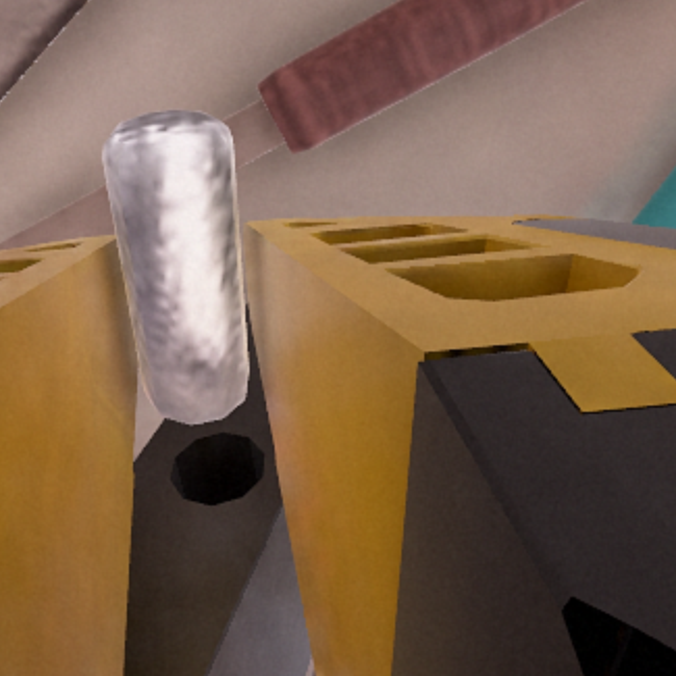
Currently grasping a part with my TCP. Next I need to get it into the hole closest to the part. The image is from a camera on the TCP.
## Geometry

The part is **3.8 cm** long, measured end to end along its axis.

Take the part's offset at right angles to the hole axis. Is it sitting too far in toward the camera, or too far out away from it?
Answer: Too far in toward the camera
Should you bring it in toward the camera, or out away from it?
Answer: Out away from it
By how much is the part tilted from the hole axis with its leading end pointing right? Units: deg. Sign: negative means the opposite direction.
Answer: -4
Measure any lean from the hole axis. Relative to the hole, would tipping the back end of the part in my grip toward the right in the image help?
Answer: No
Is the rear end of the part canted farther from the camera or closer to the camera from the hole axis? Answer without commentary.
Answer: closer
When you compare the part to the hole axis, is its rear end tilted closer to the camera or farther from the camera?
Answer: closer
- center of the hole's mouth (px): (217, 466)
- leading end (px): (199, 395)
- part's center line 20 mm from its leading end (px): (183, 267)
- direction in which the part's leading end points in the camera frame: [0.08, 0.86, 0.51]
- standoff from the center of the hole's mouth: 18.0 mm
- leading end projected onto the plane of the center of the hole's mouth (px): (220, 492)
